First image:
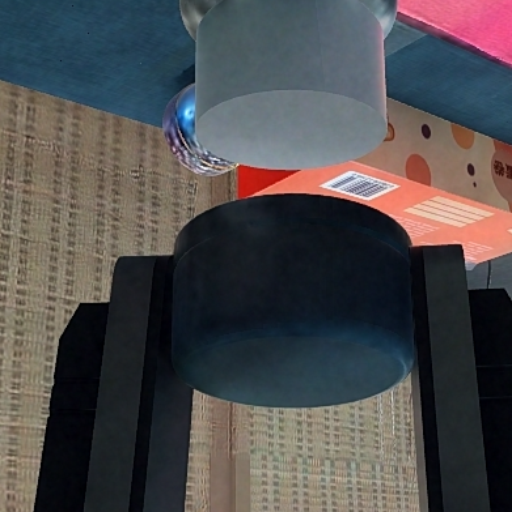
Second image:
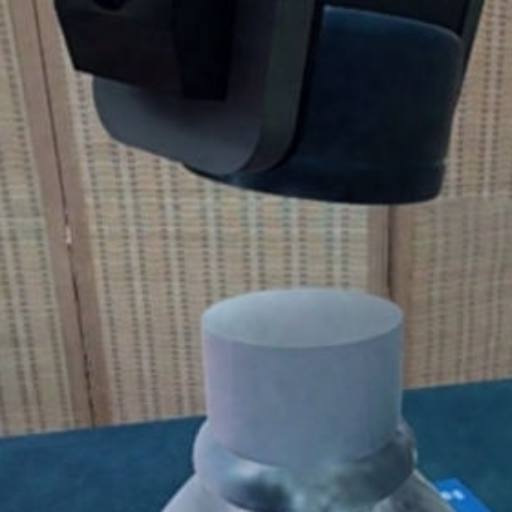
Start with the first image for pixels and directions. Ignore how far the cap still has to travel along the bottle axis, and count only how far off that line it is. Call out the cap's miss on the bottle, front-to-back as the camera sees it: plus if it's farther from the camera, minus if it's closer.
-2 mm
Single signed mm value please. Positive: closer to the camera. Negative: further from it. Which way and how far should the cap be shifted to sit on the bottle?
-2
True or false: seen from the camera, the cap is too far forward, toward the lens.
True
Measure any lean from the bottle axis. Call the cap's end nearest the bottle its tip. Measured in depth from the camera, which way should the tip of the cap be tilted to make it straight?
Toward the camera
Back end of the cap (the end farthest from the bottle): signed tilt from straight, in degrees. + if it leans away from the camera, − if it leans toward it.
-9°
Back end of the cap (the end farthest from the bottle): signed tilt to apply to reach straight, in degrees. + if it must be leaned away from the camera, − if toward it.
9°
